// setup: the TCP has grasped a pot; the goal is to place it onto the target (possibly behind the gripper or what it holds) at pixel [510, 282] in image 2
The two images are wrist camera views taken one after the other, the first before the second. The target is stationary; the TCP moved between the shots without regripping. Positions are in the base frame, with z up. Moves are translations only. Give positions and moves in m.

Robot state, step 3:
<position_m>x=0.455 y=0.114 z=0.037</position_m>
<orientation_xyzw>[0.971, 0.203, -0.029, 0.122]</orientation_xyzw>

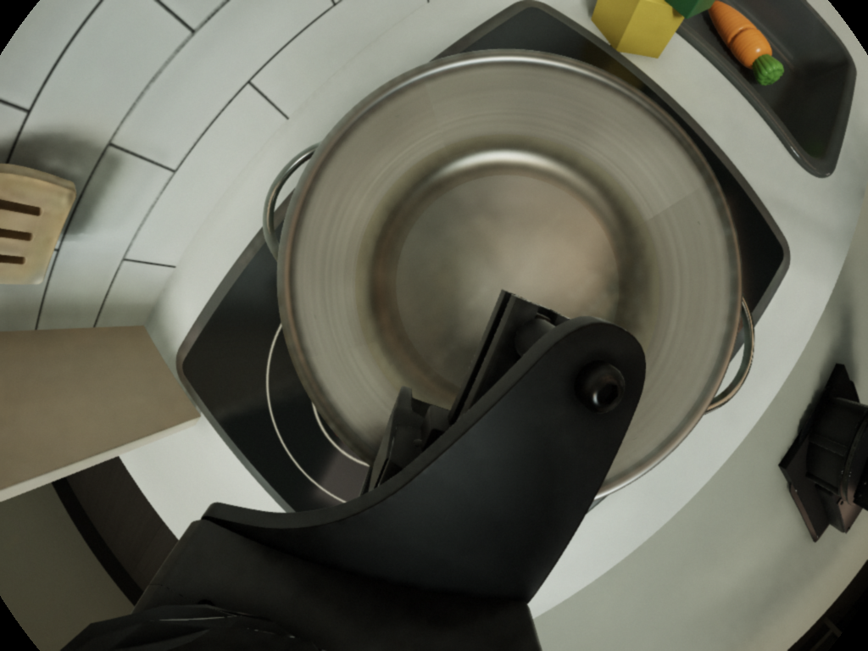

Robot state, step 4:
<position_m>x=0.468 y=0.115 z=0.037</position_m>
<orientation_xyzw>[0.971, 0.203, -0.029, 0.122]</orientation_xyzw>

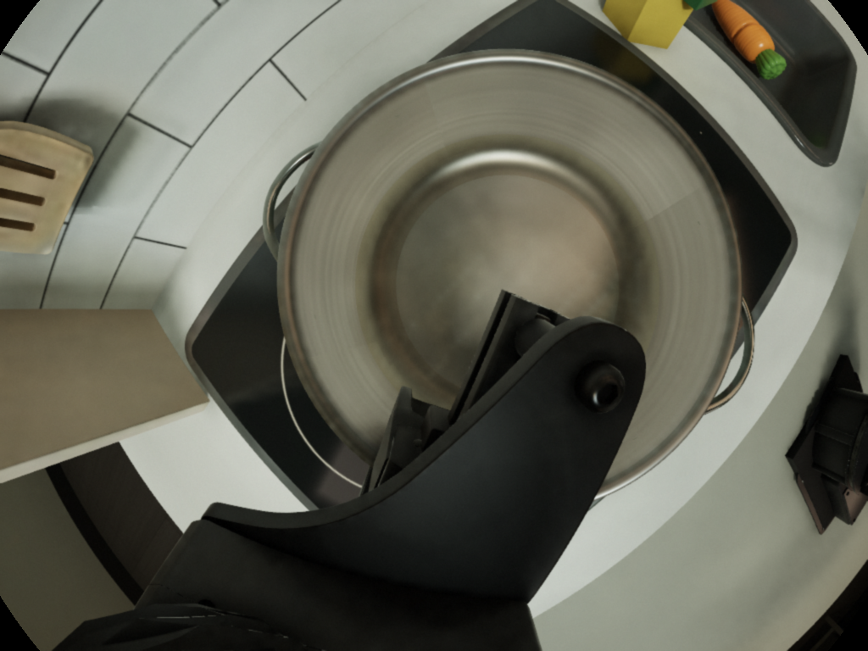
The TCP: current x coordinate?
0.468 m
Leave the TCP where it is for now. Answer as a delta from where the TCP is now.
x=0.000 y=0.000 z=0.000
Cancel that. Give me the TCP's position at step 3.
x=0.455 y=0.114 z=0.037
